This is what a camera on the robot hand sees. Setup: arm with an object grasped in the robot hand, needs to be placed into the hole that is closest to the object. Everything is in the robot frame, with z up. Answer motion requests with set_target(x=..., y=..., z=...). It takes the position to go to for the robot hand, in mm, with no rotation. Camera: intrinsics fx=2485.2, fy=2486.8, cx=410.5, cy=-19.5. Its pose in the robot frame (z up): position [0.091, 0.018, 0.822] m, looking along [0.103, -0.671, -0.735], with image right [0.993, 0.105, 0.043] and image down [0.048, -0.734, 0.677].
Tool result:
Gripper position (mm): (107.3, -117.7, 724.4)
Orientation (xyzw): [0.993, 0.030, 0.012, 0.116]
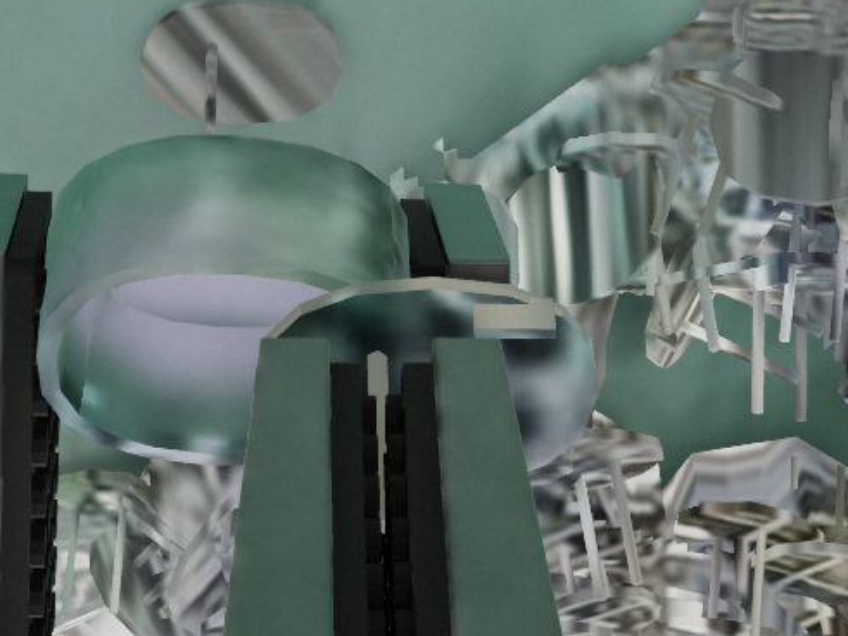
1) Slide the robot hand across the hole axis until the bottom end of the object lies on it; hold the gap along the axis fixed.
set_target(x=93.3, y=-121.5, z=724.4)
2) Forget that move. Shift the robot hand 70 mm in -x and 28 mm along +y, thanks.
set_target(x=37.3, y=-89.7, z=724.4)
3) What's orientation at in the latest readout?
[0.993, 0.030, 0.012, 0.116]
